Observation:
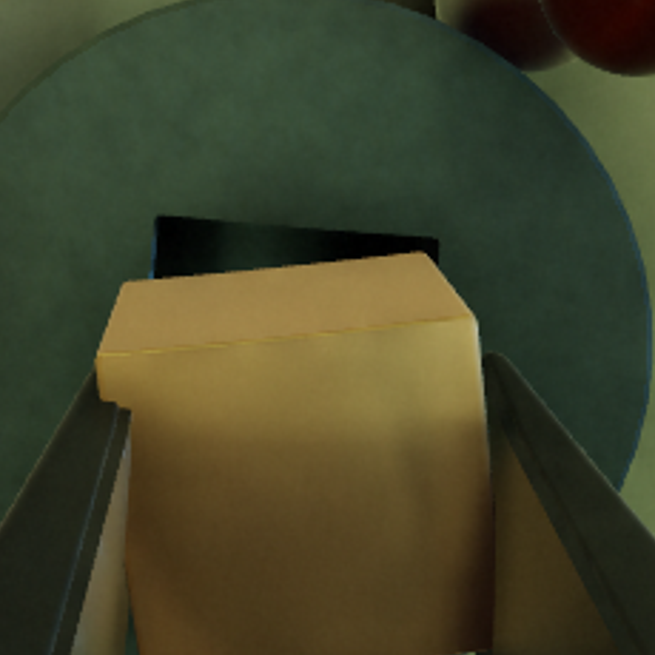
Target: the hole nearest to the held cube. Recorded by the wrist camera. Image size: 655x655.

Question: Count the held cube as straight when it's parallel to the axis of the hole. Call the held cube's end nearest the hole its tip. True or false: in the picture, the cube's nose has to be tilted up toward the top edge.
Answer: False
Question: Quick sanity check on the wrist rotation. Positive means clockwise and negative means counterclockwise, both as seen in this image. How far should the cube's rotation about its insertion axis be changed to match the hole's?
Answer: 11.0°
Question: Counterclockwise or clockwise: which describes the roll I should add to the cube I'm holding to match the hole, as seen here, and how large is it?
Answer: Clockwise, 11.0°.
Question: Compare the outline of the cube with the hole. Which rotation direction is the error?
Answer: Counterclockwise
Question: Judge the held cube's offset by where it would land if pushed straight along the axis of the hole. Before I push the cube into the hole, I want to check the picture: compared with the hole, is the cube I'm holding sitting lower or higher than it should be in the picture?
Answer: lower
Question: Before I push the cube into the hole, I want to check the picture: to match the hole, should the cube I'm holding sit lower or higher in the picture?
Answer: higher
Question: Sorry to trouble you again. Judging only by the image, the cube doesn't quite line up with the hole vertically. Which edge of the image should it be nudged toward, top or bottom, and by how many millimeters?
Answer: Top, 1.8 mm
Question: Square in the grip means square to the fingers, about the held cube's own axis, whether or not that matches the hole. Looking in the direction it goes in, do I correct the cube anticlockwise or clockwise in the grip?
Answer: clockwise
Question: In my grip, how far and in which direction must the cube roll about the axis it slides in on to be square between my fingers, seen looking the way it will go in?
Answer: 8.6° clockwise
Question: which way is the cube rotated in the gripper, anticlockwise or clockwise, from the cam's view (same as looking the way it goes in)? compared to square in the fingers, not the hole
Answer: anticlockwise
